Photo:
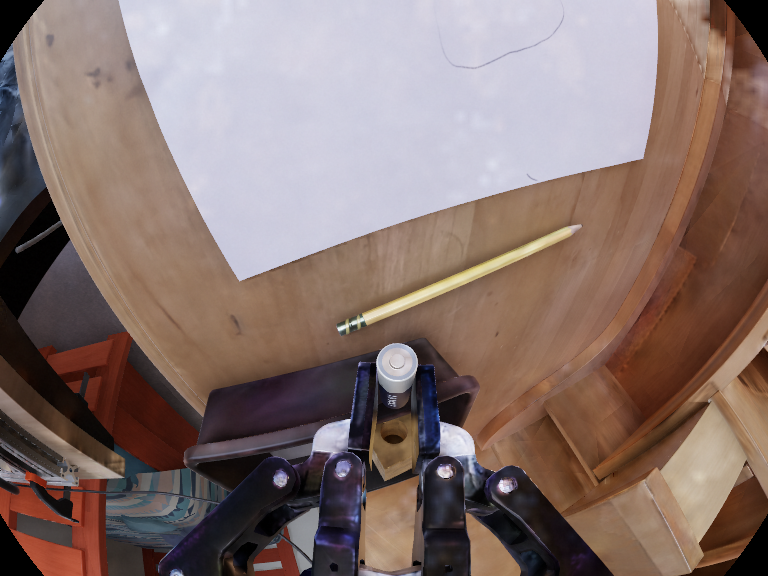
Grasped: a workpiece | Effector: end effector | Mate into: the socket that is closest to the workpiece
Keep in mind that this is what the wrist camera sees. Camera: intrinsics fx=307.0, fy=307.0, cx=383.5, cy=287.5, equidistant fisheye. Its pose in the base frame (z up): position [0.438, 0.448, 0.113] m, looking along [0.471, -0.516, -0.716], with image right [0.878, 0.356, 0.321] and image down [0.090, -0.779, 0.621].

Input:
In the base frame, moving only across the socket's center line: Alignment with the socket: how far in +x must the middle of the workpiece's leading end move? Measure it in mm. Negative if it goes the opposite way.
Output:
-2.0

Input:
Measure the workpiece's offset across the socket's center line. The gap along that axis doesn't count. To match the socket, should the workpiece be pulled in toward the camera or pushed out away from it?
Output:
Pulled in

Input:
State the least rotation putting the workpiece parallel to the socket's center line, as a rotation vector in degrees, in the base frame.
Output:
[-14, -6, -6]

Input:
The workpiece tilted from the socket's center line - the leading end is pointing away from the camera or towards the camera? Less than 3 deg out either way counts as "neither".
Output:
Away

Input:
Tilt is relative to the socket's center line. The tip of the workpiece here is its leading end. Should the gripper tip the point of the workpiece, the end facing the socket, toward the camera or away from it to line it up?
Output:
Toward the camera

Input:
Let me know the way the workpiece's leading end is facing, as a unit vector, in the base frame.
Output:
[0.45, -0.85, -0.25]

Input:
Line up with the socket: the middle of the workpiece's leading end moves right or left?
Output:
Right

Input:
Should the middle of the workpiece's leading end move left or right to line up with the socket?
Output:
Right

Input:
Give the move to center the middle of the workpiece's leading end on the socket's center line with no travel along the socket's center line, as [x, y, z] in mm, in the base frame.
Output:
[-2.0, -0.8, 7.4]
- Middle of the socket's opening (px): (394, 431)
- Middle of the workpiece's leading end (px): (394, 395)
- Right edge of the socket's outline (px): (407, 432)
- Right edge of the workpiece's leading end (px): (409, 395)
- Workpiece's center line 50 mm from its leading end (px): (397, 360)
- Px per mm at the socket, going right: 1.8
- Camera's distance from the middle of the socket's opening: 17.5 cm
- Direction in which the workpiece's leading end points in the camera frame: [0.01, 0.55, 0.83]
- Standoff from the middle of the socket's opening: 28.8 mm
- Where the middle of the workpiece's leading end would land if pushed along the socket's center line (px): (393, 419)
